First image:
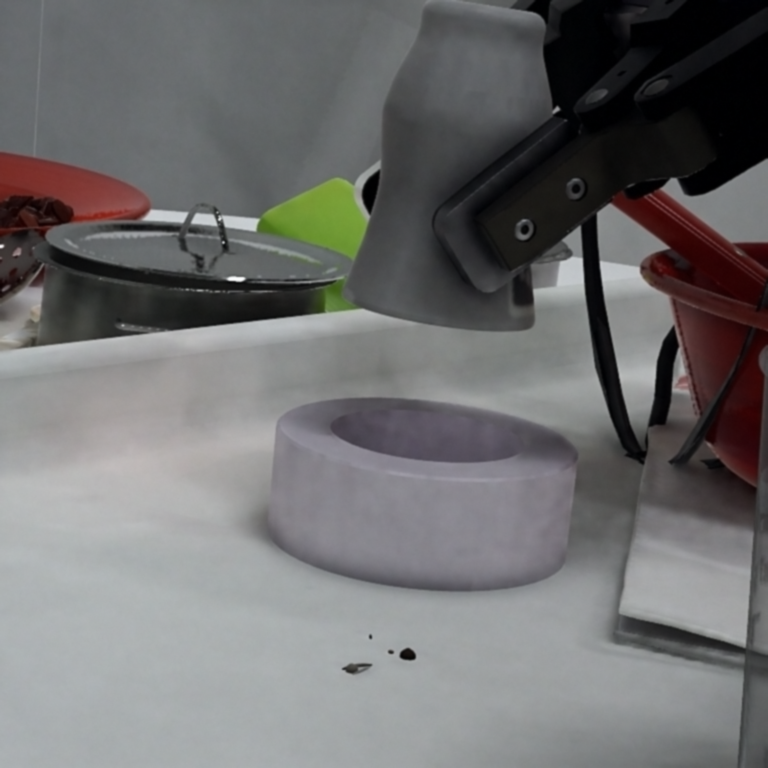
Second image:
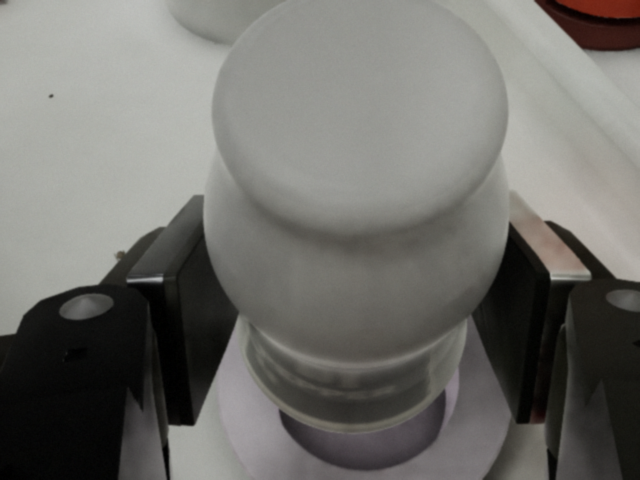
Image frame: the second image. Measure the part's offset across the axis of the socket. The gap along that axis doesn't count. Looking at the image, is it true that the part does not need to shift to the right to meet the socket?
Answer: No
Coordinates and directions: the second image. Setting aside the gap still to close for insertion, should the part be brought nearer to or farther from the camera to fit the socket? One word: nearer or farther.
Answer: nearer
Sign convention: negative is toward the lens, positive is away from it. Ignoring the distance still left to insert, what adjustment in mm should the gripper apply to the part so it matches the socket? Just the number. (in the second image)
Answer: -1.9
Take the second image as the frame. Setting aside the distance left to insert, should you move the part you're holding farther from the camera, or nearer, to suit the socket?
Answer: Nearer
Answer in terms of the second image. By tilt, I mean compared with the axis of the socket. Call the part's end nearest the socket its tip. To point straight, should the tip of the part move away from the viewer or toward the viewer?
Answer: toward
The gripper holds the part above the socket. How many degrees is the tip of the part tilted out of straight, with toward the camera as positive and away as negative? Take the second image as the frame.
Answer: -4°
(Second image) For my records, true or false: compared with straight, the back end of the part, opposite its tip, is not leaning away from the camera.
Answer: True
